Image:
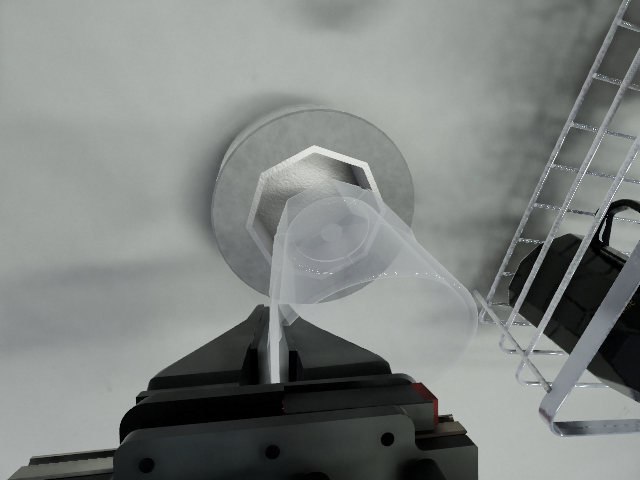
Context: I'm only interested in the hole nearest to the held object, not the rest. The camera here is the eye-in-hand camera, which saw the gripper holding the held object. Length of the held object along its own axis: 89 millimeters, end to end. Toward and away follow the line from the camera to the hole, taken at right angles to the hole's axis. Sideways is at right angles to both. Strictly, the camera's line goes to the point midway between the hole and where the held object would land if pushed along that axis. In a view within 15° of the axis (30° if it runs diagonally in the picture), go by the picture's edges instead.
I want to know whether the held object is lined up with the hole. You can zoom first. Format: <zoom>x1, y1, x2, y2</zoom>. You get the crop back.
<zoom>120, 70, 460, 410</zoom>
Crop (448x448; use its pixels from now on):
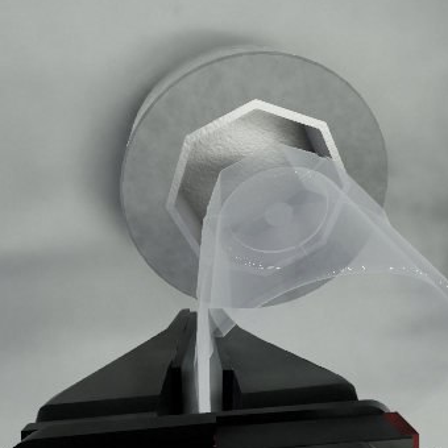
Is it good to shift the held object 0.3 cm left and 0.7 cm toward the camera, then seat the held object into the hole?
No. Tilt the held object's tail end 6° right and 10° toward the camera, pivoting on its leading end. Then make that move, and slide it straight in.
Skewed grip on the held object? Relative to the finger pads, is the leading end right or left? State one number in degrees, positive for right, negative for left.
-3
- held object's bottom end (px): (277, 209)
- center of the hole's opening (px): (261, 195)
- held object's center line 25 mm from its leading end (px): (289, 243)
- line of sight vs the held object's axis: 36°
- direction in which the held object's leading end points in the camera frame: [-0.17, -0.58, 0.80]
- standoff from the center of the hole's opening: 0.7 cm
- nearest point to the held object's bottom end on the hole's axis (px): (263, 200)
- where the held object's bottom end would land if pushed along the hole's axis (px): (274, 204)
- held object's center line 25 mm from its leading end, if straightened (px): (290, 233)
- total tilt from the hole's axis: 11°
